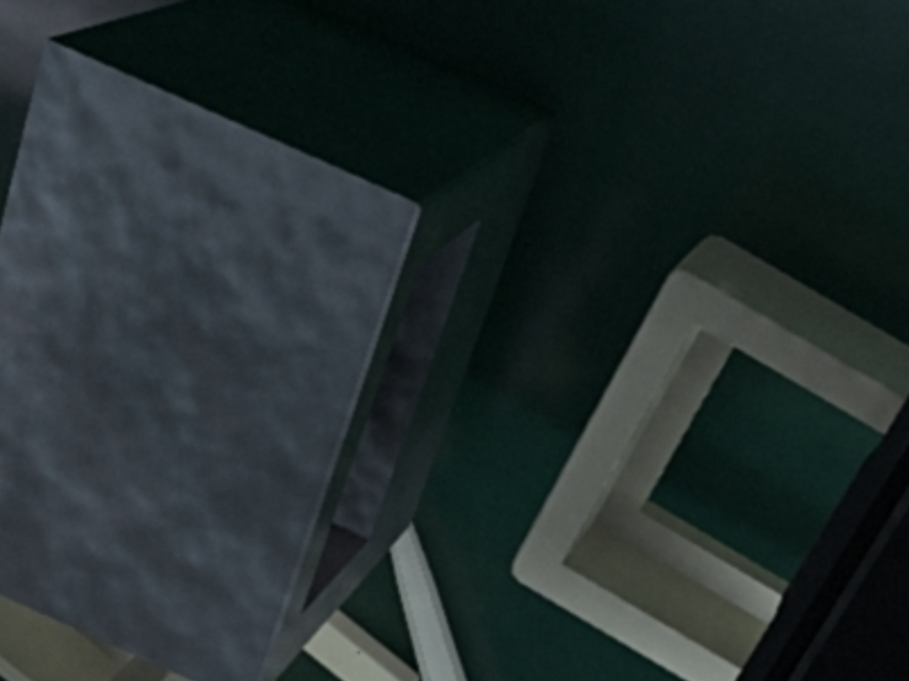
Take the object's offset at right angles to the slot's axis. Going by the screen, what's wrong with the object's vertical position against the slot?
It's high

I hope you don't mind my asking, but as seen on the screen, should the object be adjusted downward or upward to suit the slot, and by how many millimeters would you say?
Downward, 13.2 mm

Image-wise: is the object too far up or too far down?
Too far up

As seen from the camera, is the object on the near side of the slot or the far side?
far

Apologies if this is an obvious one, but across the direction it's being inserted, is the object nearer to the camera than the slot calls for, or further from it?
further

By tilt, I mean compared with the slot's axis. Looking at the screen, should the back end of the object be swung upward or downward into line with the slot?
upward

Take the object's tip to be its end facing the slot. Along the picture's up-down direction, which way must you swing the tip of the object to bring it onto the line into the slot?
Downward
